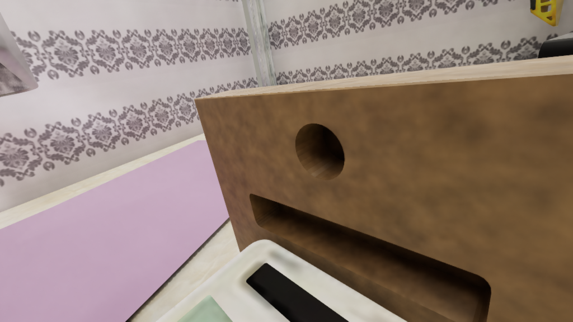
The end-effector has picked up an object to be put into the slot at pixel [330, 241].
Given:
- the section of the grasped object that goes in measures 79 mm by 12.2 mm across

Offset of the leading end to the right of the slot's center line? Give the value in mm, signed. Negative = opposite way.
10.4
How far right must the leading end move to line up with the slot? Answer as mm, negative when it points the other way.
-10.4
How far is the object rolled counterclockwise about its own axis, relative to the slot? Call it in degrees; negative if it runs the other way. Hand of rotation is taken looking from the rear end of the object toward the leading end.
1.6
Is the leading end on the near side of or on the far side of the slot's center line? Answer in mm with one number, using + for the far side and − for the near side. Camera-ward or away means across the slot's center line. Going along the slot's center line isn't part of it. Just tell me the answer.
10.3
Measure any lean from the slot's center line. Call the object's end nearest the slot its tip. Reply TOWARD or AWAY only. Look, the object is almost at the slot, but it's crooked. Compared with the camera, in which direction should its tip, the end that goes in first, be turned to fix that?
AWAY
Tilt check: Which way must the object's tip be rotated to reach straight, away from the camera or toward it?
The tip must be rotated 7.0° away from the camera.
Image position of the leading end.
(335, 285)
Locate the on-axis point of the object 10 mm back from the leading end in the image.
(316, 308)
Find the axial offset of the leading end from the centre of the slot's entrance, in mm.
4.0 mm
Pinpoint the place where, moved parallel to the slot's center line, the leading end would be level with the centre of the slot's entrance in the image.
(342, 278)
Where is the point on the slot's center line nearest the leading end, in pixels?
(323, 249)
